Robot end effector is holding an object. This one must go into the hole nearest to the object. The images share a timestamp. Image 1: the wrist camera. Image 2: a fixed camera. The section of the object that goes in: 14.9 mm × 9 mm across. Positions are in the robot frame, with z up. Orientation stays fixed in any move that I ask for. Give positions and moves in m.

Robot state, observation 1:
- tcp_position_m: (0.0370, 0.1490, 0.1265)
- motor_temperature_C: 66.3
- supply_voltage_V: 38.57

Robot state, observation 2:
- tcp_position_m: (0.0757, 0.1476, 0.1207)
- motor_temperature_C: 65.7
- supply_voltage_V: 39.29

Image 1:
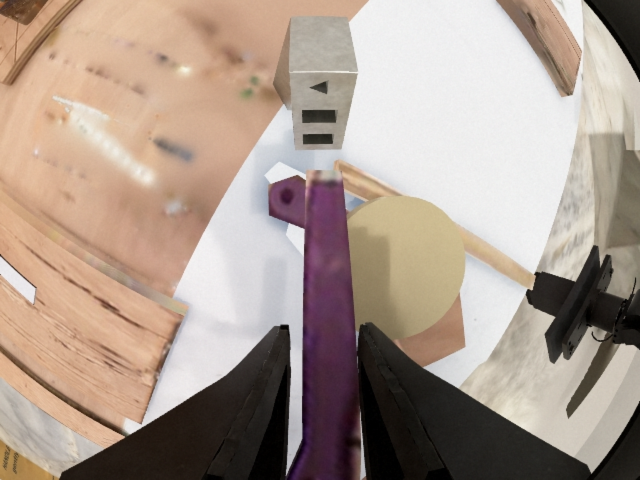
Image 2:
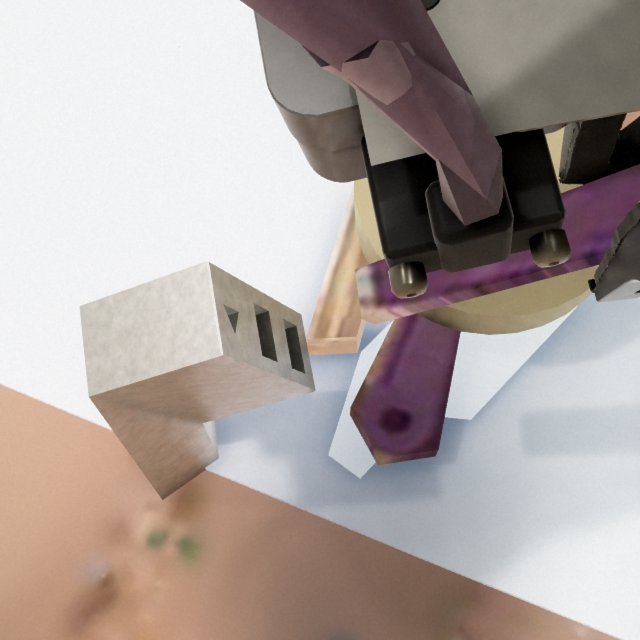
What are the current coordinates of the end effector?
(0.0757, 0.1476, 0.1207)
